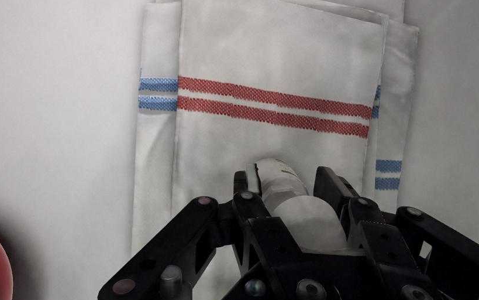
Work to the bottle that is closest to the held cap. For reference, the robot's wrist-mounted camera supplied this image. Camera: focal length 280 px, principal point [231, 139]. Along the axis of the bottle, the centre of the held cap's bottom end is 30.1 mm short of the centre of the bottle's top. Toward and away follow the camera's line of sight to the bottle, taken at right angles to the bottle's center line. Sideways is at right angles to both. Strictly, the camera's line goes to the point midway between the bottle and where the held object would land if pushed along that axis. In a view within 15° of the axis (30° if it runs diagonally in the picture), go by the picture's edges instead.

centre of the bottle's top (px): [284, 212]
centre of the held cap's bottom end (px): [302, 231]
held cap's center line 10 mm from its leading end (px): [308, 243]
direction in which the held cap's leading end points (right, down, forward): [0.01, -0.19, 0.98]
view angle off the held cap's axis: 31 degrees
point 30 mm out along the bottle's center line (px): [296, 234]
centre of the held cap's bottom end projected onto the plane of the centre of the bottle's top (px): [289, 210]

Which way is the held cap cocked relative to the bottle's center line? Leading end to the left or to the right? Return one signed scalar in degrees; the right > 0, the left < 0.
4

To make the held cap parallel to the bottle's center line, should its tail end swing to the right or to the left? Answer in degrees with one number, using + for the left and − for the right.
-4

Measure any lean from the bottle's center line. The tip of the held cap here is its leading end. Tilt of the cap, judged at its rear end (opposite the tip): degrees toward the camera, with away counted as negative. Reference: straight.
-6°

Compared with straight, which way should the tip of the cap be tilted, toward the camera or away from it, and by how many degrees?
Away from the camera, 6°
